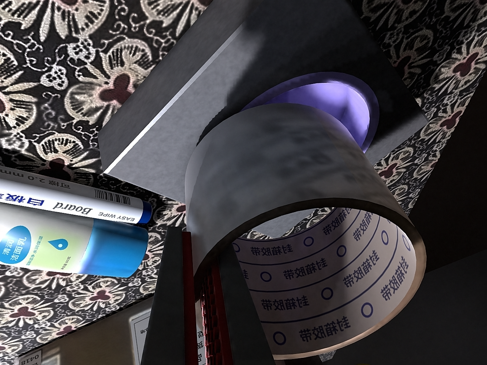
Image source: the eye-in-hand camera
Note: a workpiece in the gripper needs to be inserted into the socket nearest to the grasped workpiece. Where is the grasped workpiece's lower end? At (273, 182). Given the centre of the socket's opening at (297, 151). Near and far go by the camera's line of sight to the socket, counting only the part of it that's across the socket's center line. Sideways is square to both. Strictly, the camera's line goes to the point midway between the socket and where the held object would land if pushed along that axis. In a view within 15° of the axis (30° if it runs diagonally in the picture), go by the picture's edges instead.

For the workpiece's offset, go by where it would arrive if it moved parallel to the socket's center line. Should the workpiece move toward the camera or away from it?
away

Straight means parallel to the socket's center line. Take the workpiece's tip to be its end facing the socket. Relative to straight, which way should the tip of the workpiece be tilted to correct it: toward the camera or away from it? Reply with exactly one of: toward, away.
toward

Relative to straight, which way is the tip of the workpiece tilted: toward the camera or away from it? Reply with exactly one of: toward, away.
away
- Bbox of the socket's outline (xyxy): [220, 82, 369, 204]
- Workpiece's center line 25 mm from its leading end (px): (285, 219)
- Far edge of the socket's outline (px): (316, 189)
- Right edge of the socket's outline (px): (368, 110)
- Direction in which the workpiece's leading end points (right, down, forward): [-0.13, -0.60, 0.79]
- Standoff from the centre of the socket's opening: 18.5 mm
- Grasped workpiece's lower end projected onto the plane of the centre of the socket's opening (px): (258, 154)
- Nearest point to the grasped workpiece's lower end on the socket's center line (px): (313, 178)
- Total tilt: 16.8°
